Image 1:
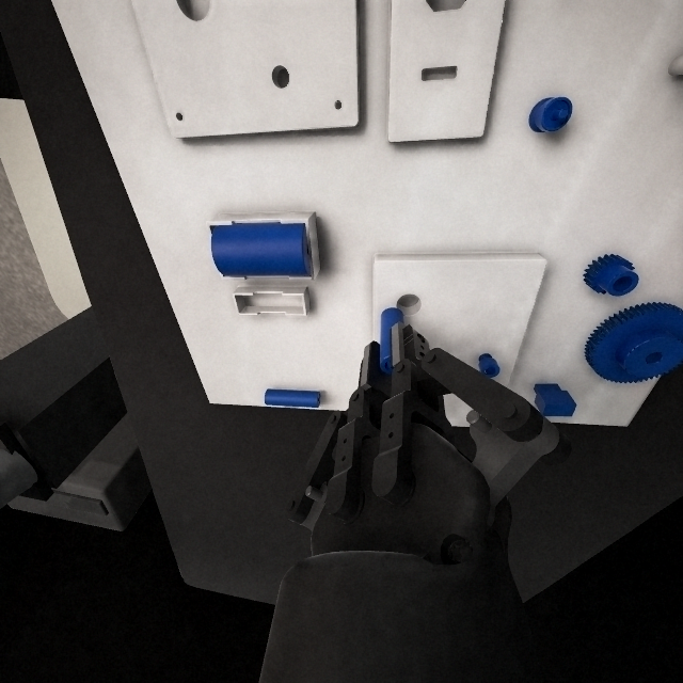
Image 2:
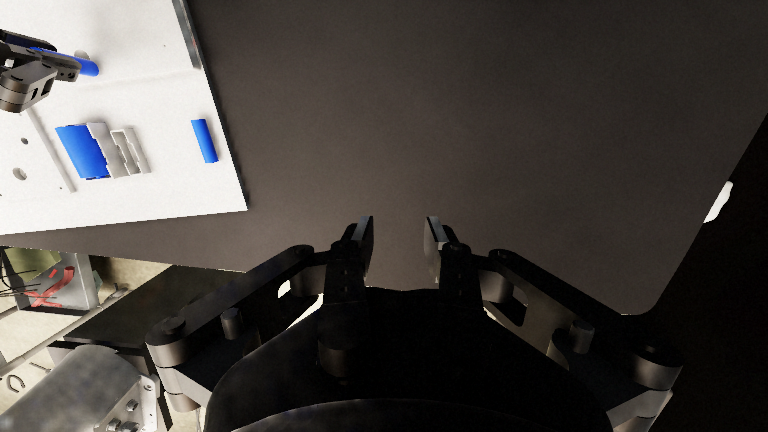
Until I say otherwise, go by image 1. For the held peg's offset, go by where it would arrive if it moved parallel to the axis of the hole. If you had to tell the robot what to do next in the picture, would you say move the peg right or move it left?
I'd say move it right.
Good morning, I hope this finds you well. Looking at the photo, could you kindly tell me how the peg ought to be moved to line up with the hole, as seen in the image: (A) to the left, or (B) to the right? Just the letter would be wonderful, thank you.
B
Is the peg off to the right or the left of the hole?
It's off to the left.
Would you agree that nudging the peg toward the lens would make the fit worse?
No
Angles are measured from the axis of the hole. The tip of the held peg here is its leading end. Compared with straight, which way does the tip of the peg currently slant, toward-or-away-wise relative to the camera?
Toward the camera
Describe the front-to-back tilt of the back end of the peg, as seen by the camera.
Leaning away from the camera
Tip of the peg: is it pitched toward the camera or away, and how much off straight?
Toward, 7°
